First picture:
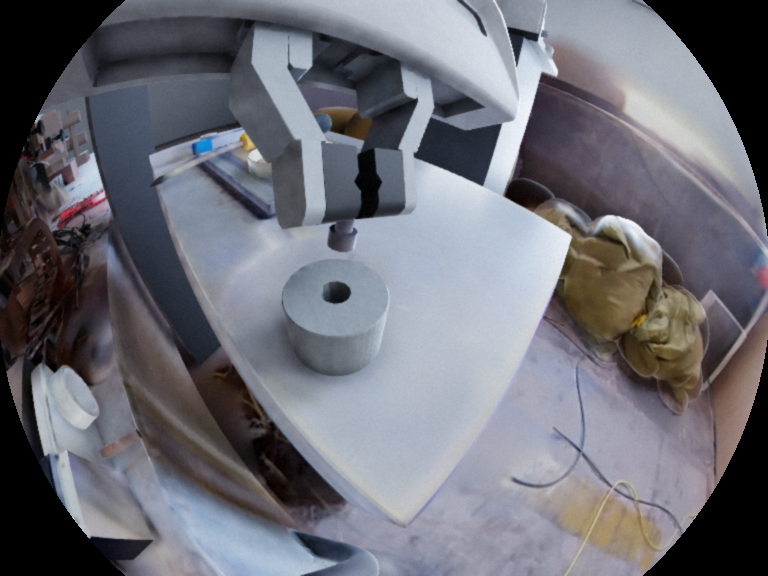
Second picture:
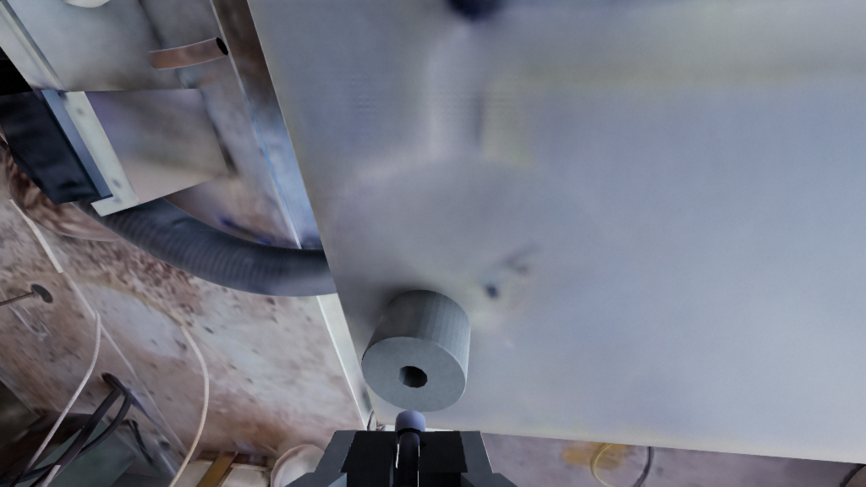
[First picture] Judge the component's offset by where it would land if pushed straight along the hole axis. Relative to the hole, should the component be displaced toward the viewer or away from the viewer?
Toward the viewer
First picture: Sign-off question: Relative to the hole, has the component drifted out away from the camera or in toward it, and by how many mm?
Out away from the camera, 4 mm
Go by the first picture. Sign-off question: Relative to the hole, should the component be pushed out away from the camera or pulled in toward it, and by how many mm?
In toward the camera, 4 mm
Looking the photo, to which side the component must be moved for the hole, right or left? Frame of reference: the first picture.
Left
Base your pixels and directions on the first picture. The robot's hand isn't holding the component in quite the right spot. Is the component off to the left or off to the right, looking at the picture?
It's off to the right.
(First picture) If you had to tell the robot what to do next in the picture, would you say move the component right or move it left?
I'd say move it left.
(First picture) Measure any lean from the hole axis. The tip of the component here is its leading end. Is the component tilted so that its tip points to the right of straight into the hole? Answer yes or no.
no
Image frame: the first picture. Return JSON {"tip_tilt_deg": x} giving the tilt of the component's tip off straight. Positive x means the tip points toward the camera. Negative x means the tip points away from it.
{"tip_tilt_deg": 7}
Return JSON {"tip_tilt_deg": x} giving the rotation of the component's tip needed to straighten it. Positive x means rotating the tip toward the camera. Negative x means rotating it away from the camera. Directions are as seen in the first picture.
{"tip_tilt_deg": -7}
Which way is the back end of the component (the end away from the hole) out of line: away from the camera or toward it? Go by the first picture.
Away from the camera
